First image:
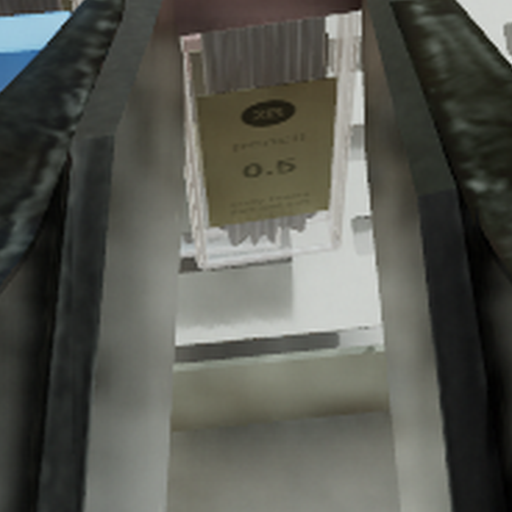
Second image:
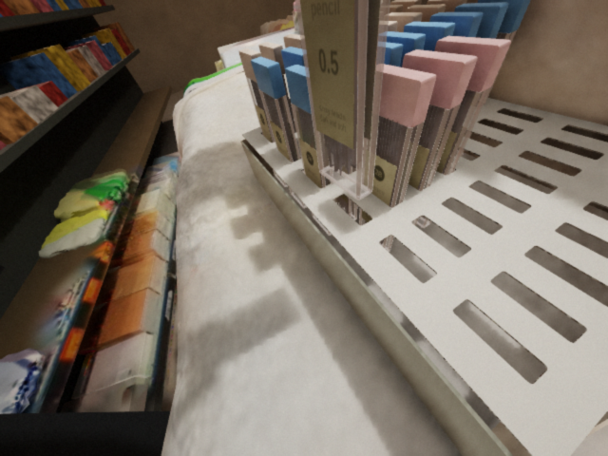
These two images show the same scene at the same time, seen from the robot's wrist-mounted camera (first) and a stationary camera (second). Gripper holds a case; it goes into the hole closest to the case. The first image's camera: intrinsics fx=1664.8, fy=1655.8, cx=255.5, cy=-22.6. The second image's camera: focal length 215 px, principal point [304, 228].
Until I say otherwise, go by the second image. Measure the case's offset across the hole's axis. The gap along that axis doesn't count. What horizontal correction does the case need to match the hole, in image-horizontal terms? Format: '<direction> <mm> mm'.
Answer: right 2.5 mm
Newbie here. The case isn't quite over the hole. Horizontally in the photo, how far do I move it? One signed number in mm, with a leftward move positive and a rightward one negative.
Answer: -2.5 mm
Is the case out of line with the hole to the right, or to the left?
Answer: left
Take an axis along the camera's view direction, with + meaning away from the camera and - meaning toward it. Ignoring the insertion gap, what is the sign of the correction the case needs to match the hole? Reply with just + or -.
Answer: +
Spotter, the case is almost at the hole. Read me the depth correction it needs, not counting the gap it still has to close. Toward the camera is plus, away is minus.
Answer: -7.7 mm
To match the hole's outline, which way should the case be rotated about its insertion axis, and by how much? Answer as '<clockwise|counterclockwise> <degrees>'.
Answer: clockwise 3
